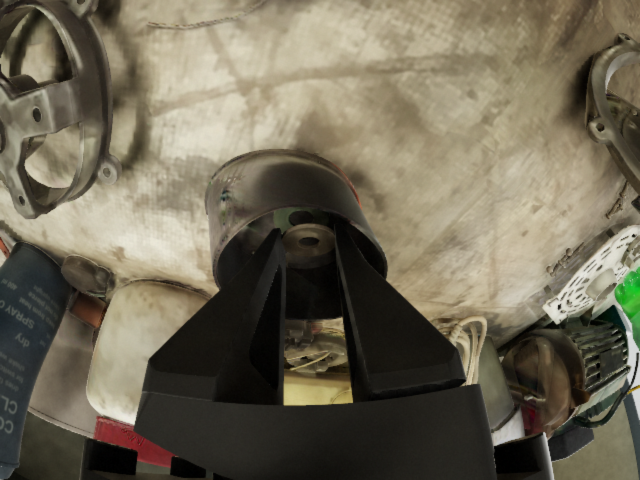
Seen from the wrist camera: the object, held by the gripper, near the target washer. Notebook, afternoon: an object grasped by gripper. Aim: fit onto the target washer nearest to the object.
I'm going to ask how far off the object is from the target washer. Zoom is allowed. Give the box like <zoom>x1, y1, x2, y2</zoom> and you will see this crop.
<zoom>260, 150, 400, 290</zoom>
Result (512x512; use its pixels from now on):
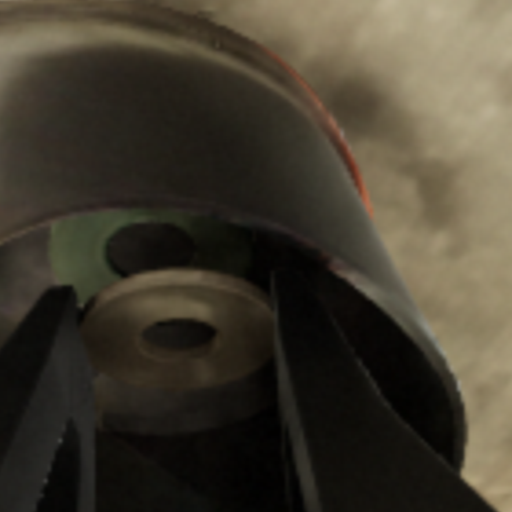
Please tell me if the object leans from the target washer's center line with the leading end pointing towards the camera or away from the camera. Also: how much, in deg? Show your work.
If it were straight, the object would be seen about 47° from end-on
It's seen about 58° from end-on
Its back end leans 58 - 47 = 11° away from the camera, so its leading end points towards the camera
Final answer: towards, 11°
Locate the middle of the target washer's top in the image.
(152, 255)
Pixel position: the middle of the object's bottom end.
(179, 326)
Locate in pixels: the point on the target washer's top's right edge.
(256, 255)
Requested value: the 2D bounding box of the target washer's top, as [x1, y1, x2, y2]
[48, 173, 255, 326]
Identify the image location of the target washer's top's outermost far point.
(153, 326)
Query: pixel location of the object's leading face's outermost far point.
(178, 376)
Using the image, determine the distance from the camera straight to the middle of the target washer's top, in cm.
13.3 cm
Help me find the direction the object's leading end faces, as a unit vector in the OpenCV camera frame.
[-0.04, -0.85, 0.53]
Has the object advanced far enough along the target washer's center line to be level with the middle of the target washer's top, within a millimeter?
no
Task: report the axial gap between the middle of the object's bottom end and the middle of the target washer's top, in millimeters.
14.9 mm
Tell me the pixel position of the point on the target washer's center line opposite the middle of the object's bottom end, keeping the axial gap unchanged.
(151, 341)
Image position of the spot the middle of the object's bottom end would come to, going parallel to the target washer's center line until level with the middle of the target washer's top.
(177, 240)
